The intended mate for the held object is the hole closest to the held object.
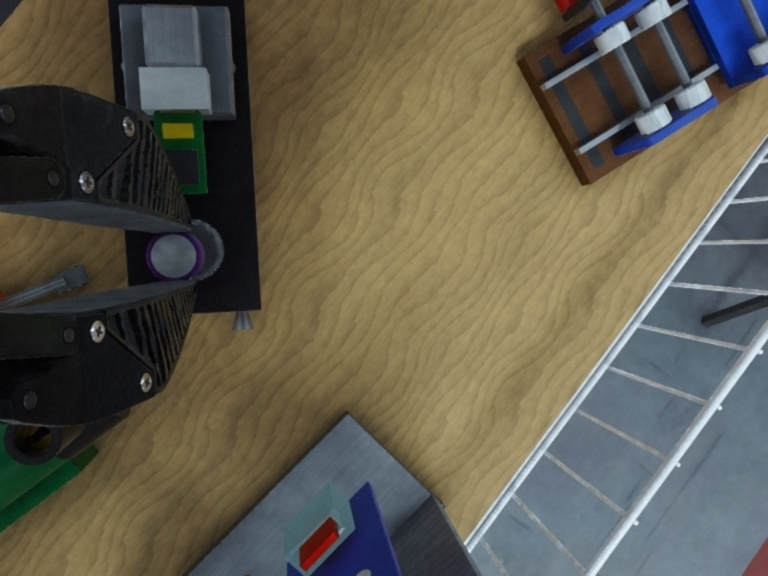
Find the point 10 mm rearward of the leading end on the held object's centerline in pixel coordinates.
(173, 256)
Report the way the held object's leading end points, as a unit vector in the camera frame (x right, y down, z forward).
[-0.16, -0.05, 0.99]
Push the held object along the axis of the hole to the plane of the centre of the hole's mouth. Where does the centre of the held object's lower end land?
(182, 255)
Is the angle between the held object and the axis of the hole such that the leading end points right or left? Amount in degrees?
0 degrees
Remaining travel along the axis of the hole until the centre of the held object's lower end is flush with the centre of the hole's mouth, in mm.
Unclear from nearly end-on: roughly 3 to 27 mm. A look from the side would settle it.
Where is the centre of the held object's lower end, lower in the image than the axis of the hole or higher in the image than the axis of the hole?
Lower
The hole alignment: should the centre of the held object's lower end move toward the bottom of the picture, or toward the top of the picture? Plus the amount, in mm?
Up, 2.0 mm
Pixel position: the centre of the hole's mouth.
(190, 250)
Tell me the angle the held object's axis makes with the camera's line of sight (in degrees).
10 degrees
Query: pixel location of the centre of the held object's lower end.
(179, 256)
